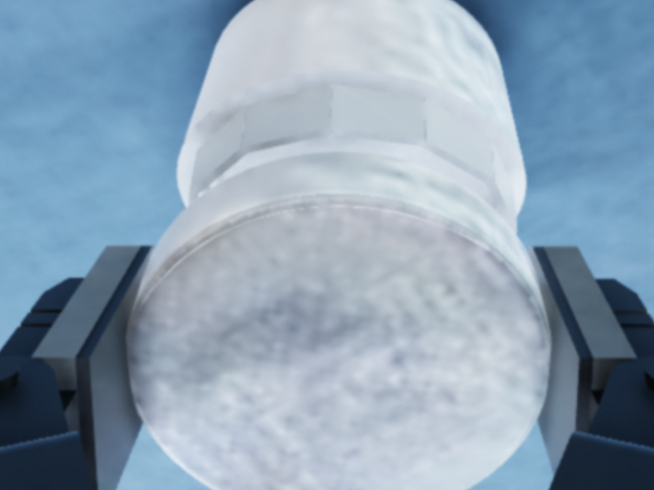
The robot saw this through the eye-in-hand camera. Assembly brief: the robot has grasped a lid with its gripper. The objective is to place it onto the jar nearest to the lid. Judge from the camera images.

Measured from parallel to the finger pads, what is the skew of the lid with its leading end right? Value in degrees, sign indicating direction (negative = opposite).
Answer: 0
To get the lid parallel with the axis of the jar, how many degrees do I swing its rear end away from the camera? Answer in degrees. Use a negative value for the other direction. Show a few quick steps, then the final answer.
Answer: If it were straight, the lid would be seen about 60° from end-on
It's seen about 40° from end-on
Its rear end leans 60 - 40 = 20° closer to the camera, so its leading end points farther from the camera
Final answer: 20
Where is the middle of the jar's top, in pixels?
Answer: (350, 236)
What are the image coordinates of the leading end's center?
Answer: (341, 319)
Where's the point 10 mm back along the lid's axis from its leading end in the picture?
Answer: (339, 368)
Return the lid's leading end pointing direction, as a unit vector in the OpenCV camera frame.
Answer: [-0.01, -0.45, 0.89]
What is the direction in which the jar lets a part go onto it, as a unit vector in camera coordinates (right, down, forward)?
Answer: [0.02, -0.73, 0.68]
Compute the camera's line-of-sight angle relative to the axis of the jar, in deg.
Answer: 55°
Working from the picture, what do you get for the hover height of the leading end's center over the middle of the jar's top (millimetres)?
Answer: 14.3 mm
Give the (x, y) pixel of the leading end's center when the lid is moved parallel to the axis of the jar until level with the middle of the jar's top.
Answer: (345, 235)
